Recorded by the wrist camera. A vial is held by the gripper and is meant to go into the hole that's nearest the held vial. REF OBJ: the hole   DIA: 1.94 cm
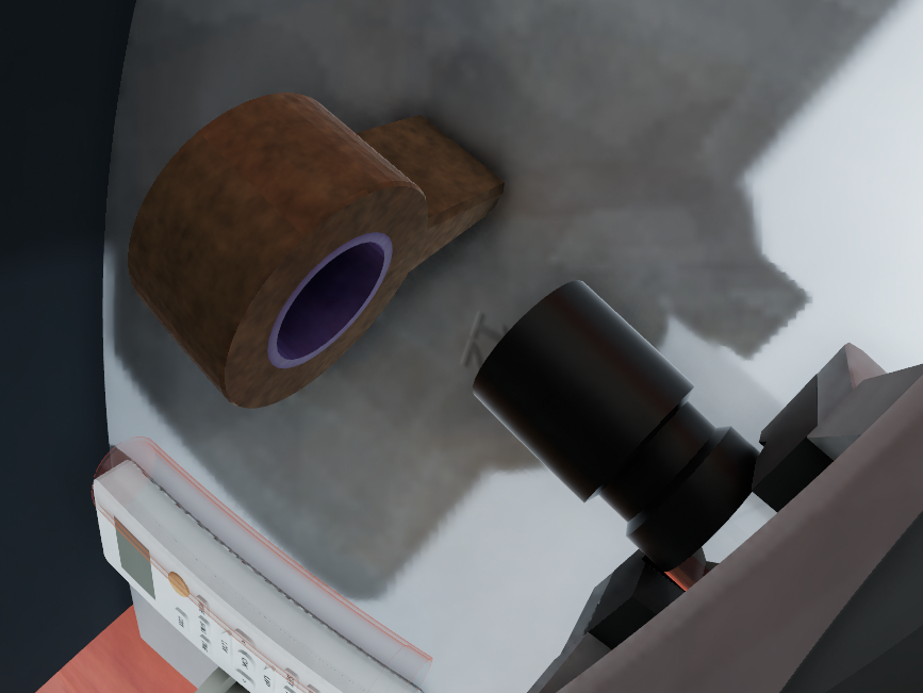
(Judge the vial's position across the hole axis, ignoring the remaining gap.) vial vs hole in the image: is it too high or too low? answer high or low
high
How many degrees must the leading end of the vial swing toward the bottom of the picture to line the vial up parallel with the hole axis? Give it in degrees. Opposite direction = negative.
4
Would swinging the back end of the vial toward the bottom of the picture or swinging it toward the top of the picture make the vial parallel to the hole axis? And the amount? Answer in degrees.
4° up
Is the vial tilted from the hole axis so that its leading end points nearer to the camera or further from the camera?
Further
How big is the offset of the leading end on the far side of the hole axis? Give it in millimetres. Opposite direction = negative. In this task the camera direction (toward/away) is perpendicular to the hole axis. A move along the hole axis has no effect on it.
-4.1
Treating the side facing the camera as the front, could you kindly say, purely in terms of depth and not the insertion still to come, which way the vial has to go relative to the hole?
Toward the back
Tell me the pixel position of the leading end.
(529, 339)
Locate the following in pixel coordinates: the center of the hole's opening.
(332, 302)
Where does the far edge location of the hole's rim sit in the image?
(354, 315)
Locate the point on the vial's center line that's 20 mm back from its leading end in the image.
(652, 456)
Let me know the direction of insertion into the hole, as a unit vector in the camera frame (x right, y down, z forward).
[-0.77, -0.64, 0.01]
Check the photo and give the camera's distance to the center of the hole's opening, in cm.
9.0 cm
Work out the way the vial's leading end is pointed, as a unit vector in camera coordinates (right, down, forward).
[-0.73, -0.68, 0.12]
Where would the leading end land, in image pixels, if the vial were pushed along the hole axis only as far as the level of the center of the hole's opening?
(389, 218)
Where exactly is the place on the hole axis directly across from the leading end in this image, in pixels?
(464, 422)
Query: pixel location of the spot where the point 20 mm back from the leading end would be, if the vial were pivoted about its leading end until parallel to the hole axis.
(659, 447)
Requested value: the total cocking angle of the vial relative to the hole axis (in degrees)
7
